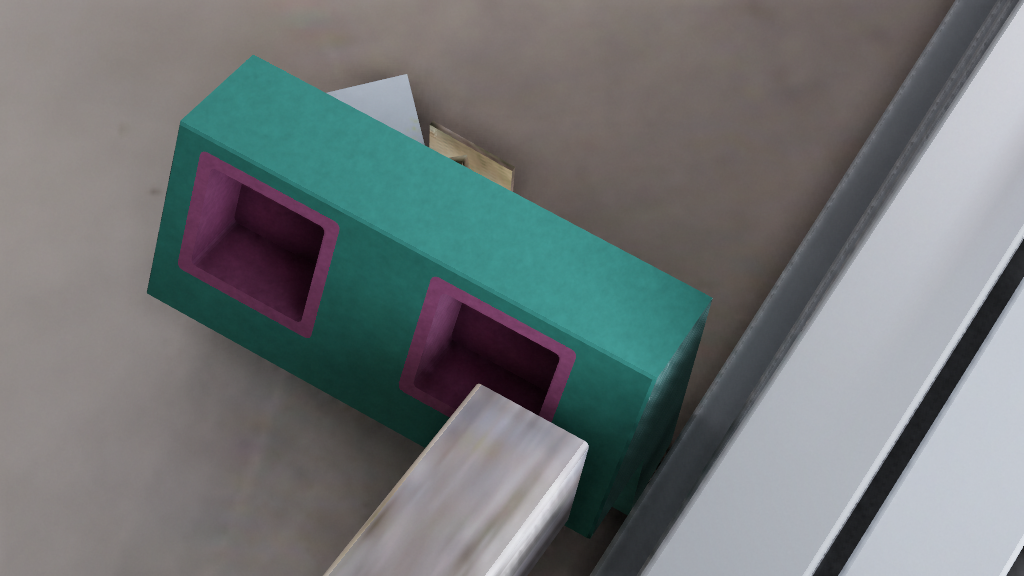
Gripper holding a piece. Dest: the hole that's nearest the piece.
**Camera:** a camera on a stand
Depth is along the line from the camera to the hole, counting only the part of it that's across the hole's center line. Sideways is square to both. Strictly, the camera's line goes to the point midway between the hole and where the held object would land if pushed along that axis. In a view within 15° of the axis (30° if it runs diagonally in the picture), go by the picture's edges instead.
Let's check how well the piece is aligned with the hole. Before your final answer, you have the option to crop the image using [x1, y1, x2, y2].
[350, 76, 850, 576]
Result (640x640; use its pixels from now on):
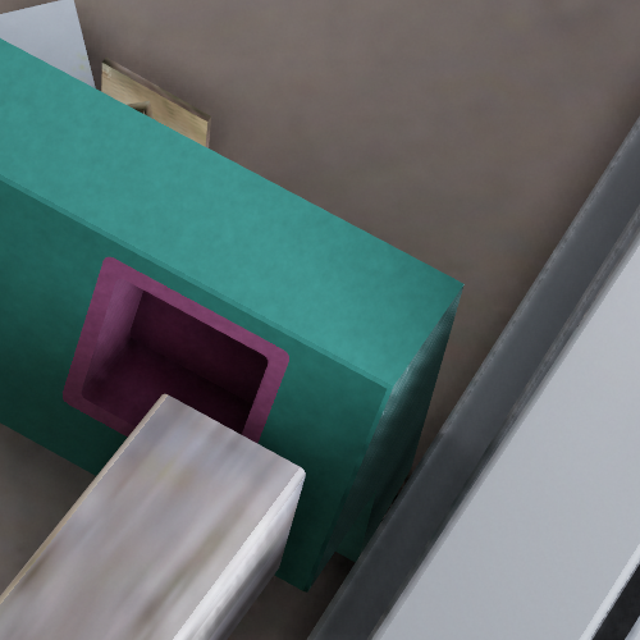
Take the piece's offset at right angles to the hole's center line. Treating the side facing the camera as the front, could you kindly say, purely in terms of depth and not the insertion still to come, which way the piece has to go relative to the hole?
Toward the front
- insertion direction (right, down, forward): [0.44, -0.54, 0.72]
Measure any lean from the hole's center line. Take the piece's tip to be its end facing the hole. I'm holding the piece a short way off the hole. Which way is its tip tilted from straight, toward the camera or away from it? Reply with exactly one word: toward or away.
toward
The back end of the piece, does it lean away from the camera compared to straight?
Yes
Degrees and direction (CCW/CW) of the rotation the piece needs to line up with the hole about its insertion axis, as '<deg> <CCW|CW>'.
2.6 CW
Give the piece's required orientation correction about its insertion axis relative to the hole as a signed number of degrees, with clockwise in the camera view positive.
2.6°
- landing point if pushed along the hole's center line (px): [250, 442]
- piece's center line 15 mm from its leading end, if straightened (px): [171, 550]
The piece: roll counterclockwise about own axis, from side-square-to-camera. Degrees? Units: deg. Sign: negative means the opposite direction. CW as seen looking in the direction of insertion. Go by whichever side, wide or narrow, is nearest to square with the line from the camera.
14.2
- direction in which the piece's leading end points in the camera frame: [0.49, -0.60, 0.63]
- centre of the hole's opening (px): [172, 377]
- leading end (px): [220, 483]
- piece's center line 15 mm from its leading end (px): [164, 556]
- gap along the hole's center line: 9.4 mm
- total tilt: 6.7°
